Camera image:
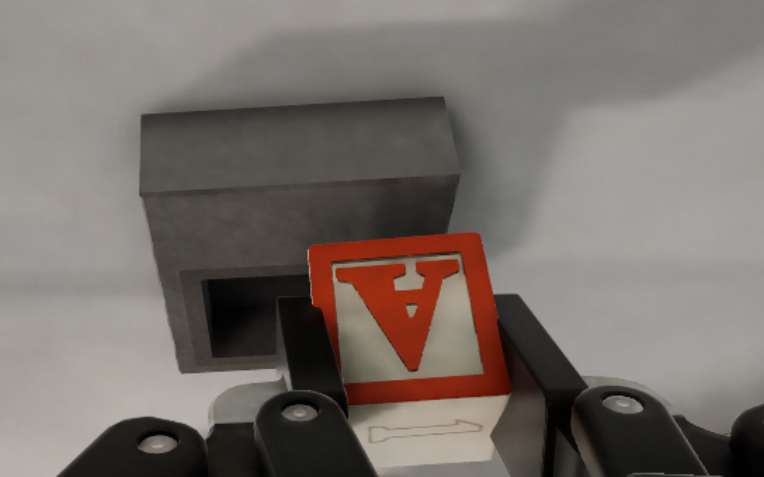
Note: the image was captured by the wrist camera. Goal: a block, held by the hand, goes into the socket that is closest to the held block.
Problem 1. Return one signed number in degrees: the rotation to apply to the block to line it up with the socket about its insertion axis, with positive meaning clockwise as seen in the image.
4
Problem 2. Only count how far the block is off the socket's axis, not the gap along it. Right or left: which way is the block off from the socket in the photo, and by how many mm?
Right, 21.0 mm
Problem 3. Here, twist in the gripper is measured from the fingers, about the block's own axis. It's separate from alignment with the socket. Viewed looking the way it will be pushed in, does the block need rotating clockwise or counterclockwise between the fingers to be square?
clockwise
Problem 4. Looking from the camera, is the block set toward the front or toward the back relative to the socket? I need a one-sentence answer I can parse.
It is set toward the front.
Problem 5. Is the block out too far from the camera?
No
